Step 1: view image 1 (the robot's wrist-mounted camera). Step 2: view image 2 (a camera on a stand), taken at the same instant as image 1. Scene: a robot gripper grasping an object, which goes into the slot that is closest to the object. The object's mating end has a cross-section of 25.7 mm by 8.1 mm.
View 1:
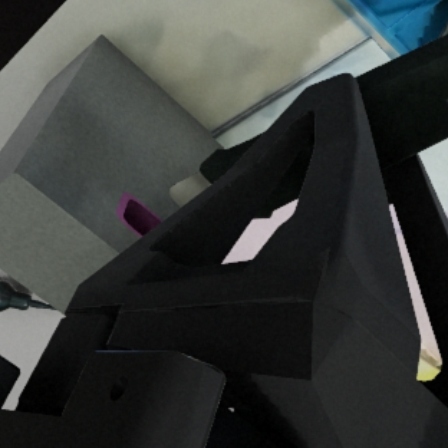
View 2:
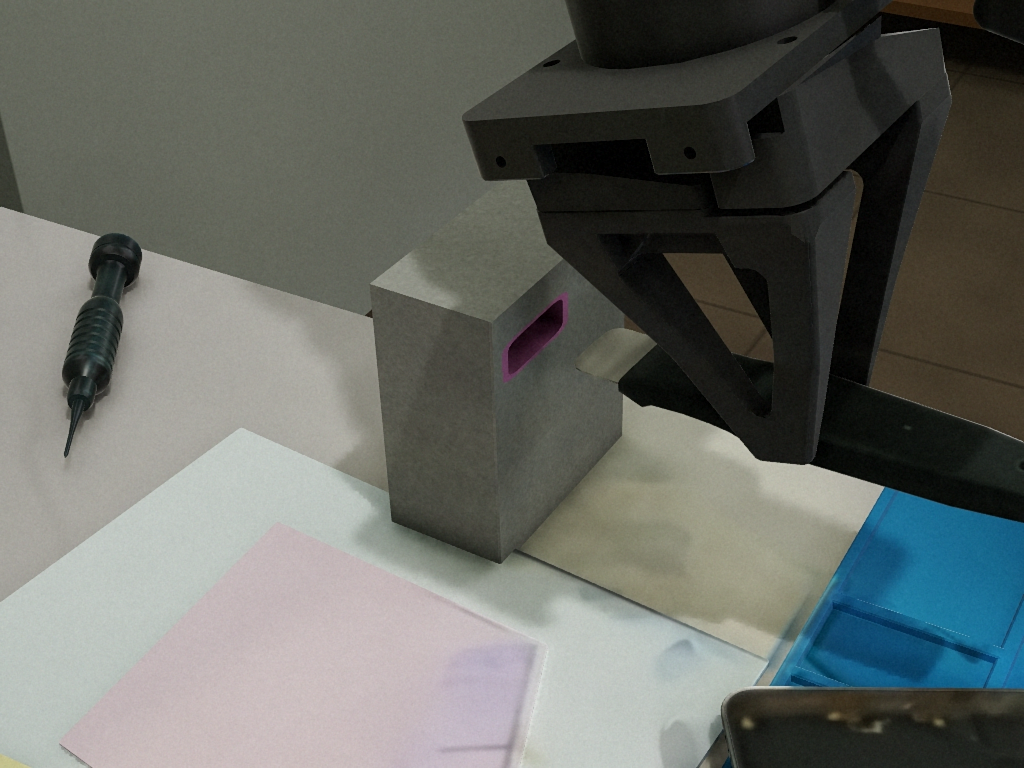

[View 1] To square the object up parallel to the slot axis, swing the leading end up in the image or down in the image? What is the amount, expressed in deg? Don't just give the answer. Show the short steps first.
Leading end at (185, 211)
50 mm back along its center line: (321, 146)
If it were straight, that would be at (311, 130)
The difference has a component of 19.1 px down in the image
At about 3.79 px/mm, that's 19.1 / 3.79 = 5.0 mm
Its back end leans asin(5.0 / 50) = 6° that way, so its leading end points up in the image
Answer: Down, 6 degrees

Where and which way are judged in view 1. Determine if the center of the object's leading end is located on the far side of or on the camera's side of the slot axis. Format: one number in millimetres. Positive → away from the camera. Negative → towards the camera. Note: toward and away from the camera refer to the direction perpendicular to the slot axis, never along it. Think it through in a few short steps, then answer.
View 1: leading end at (185, 211), slot at (157, 232)
View 2: leading end at (590, 345), slot at (536, 336)
Let g be the gap along the axis, d the offset away from view 1's camera, and s the offset downward in view 1
s ≈ -0.8 mm
In view 1 it looks 10.6 mm out along the axis: 0.77 g + 0.64 d = 10.6
In view 2 it looks -2.0 mm across the axis (down is positive): 0.99 d + 0.12 s = -2.0
Solving: g = 15.4 mm, d = -1.9 mm
Answer: -1.9
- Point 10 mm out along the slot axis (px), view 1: (178, 219)
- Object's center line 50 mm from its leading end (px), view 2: (763, 401)
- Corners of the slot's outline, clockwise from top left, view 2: (507, 346), (562, 295), (562, 327), (508, 378)
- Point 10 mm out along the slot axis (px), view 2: (569, 347)
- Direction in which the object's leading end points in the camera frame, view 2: [-0.80, -0.28, 0.53]
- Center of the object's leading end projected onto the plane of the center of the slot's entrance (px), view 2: (539, 329)
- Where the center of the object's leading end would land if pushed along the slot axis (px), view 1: (152, 232)

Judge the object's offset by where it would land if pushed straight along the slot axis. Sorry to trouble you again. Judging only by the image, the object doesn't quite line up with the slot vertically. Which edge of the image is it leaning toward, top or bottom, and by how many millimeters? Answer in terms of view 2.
Top, 2.0 mm

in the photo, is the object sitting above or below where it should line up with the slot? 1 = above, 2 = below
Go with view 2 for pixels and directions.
1

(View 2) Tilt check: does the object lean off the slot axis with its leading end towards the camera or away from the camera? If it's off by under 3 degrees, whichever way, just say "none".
Away
